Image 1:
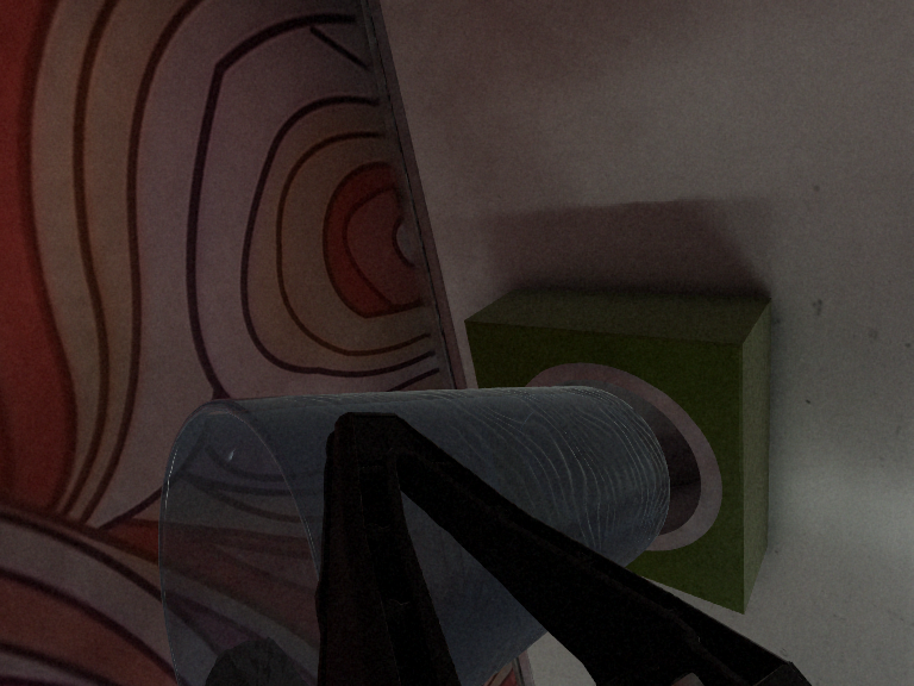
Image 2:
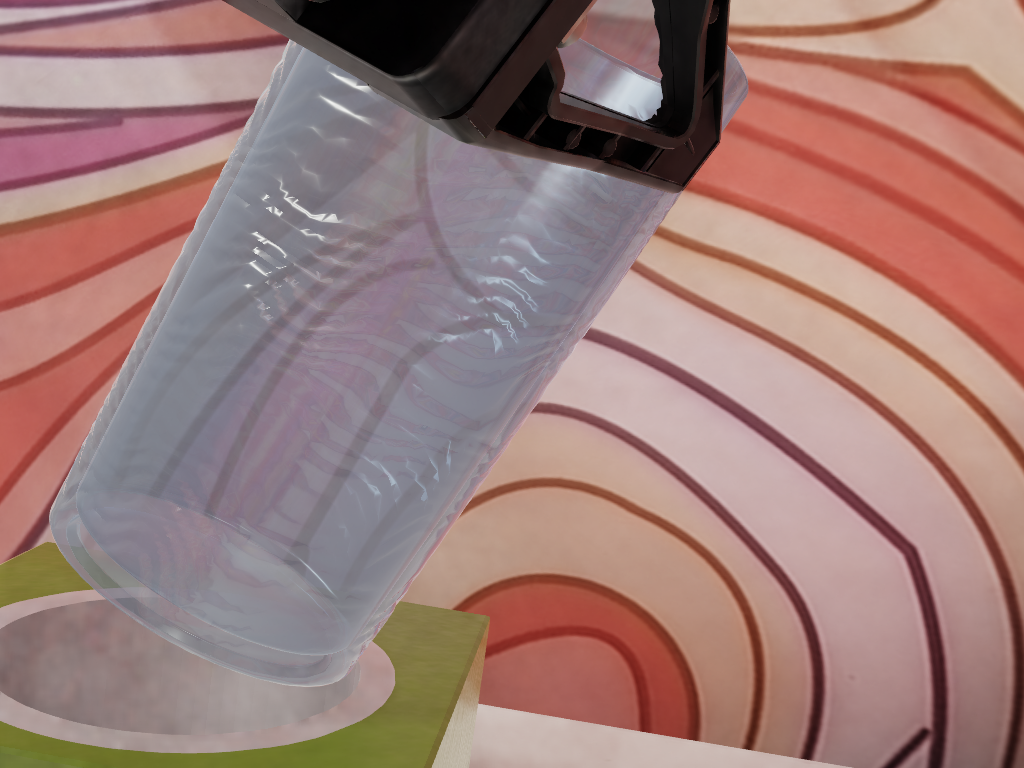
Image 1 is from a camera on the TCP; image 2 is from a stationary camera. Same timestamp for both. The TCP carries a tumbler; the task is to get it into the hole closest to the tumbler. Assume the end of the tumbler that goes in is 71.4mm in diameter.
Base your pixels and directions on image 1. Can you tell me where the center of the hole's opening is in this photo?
(605, 460)
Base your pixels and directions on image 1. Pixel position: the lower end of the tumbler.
(585, 472)
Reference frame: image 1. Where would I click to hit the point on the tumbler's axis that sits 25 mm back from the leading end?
(549, 485)
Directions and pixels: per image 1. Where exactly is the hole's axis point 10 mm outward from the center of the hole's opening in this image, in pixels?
(594, 474)
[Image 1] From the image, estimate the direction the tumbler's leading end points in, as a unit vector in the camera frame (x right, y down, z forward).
[0.69, -0.02, 0.72]
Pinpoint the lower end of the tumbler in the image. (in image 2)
(204, 590)
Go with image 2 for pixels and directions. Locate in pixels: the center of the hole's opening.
(178, 656)
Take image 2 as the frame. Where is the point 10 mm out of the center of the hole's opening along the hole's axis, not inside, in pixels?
(183, 608)
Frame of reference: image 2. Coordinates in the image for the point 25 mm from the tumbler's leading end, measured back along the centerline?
(266, 485)
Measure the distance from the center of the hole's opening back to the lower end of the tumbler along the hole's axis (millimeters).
14.0
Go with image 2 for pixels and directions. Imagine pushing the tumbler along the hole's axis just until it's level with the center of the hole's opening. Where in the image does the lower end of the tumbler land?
(196, 656)
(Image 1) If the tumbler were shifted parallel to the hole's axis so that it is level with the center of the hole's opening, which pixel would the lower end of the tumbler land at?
(601, 452)
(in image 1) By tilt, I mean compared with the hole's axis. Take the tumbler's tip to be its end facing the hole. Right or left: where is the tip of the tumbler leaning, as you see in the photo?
right
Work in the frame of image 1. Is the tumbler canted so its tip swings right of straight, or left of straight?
Right
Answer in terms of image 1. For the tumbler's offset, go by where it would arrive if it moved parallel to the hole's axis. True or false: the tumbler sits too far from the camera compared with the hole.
False
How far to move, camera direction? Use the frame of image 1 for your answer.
2.0 mm away from the camera.
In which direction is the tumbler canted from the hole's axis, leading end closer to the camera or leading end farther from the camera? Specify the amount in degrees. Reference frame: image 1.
17° farther
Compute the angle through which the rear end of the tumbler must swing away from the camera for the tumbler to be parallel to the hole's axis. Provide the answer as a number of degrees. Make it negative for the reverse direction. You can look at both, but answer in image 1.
17
